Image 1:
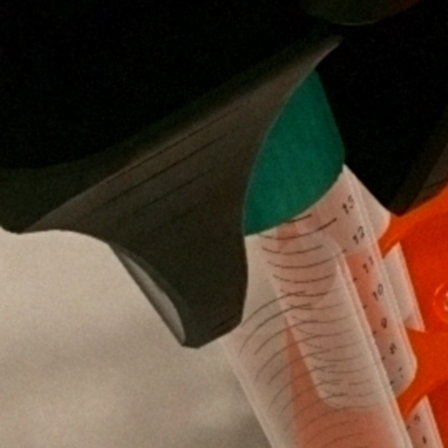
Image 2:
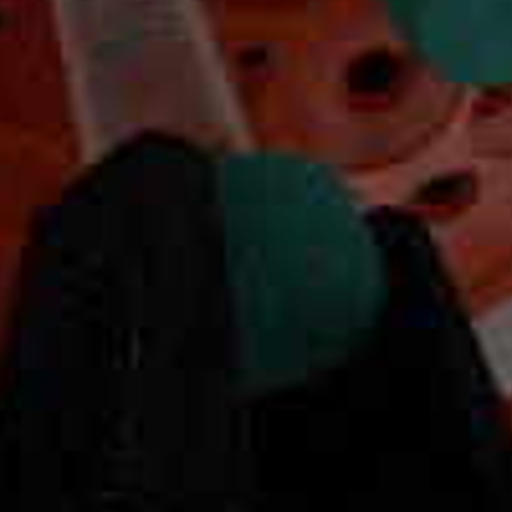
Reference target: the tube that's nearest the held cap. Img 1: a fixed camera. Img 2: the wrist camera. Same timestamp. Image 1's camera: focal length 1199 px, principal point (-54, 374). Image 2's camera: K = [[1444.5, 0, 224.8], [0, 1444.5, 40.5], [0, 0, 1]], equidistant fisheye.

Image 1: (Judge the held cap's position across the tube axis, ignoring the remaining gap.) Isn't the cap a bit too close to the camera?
No
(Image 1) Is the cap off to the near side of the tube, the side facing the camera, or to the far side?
far
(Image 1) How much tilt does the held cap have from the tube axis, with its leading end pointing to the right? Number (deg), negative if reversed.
-2
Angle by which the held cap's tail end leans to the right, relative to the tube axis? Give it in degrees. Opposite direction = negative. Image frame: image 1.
2
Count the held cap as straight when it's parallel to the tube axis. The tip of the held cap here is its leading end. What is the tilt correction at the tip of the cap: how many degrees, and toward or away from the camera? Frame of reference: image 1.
5° away from the camera
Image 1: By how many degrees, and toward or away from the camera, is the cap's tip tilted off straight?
5 degrees, toward the camera.
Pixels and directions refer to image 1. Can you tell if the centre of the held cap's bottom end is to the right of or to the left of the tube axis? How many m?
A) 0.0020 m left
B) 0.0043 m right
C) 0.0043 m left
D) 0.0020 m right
D
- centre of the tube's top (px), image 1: (270, 279)
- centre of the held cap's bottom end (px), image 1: (248, 178)
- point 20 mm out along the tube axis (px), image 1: (217, 152)
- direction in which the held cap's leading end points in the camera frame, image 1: [0.42, 0.69, 0.59]
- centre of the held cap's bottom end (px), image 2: (245, 241)
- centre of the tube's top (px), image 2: (175, 180)
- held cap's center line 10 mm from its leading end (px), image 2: (280, 310)
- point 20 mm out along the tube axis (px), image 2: (216, 319)
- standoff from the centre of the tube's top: 0.0116 m
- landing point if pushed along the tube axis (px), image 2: (220, 165)
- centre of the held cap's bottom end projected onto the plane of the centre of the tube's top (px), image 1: (277, 249)
